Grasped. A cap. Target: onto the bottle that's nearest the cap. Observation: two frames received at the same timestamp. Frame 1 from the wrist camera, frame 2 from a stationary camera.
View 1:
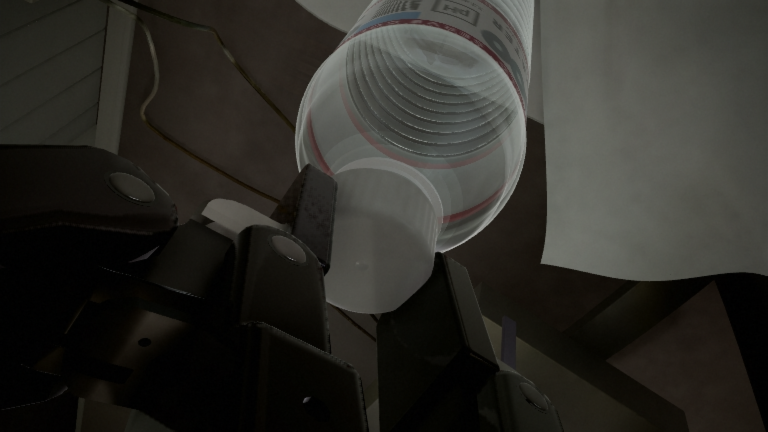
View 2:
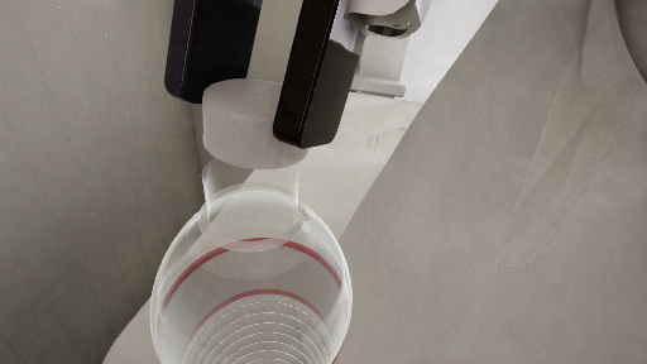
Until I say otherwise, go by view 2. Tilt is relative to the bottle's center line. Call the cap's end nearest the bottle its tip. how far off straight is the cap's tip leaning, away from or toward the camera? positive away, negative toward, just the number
+2°

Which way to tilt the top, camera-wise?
Away from the camera.

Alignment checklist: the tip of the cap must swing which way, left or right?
right

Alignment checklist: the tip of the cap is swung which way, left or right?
left

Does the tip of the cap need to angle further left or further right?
Further right

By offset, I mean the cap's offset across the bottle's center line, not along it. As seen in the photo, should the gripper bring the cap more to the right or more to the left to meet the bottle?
It should bring it more to the left.

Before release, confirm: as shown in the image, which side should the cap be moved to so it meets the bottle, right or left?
Left

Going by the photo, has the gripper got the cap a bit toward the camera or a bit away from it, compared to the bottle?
A bit away from the camera, 8.3 mm.
